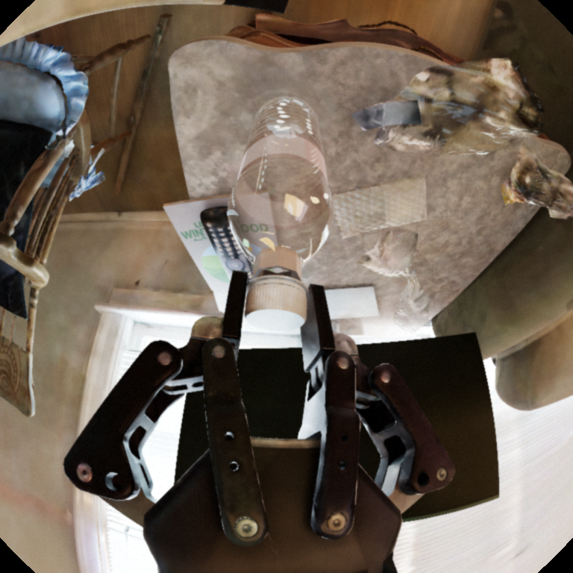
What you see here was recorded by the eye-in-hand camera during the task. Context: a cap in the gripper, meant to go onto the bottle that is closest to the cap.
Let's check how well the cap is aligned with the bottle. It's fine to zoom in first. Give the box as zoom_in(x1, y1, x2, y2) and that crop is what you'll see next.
zoom_in(230, 250, 330, 350)
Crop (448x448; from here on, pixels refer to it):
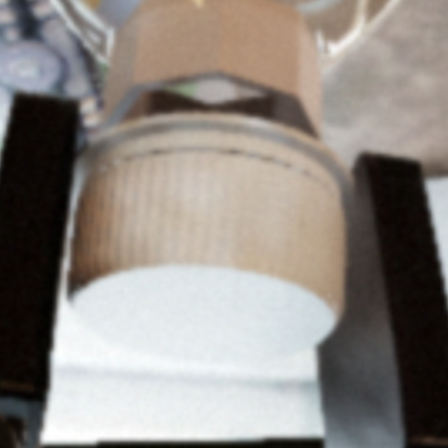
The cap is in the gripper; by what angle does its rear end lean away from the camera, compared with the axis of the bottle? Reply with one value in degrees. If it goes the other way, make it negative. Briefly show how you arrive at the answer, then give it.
If it were straight, the cap would be seen about 59° from end-on
It's seen about 62° from end-on
Its rear end leans 62 - 59 = 3° farther from the camera, so its leading end points closer to the camera
=> +3
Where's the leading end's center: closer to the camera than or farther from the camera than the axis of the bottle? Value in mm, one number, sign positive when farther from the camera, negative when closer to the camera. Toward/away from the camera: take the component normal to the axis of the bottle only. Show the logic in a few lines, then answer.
Leading end at (211, 184), bottle at (211, 135)
Gap along the axis ≈ 6.3 mm
Pushed straight on, it lands at (214, 135)
Its miss has a component of 0.3 px closer to the camera
Scale that way ≈ 4.93 px/mm
Offset = 0.3 / 4.93 = 0.1 mm
=> -0.1
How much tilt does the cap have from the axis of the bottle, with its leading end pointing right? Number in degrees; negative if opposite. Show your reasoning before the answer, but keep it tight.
Leading end at (211, 184)
10 mm back along its center line: (206, 269)
If it were straight, that would be at (207, 267)
The difference has a component of 1.0 px left
At about 9.64 px/mm, that's 1.0 / 9.64 = 0.1 mm
Its rear end leans asin(0.1 / 10) = 1° that way, so its leading end points right
=> +1
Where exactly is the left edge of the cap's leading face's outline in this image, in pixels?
(70, 175)
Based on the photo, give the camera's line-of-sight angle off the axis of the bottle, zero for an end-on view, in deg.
57
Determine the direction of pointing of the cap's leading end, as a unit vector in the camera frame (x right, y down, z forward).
[0.04, -0.87, 0.49]
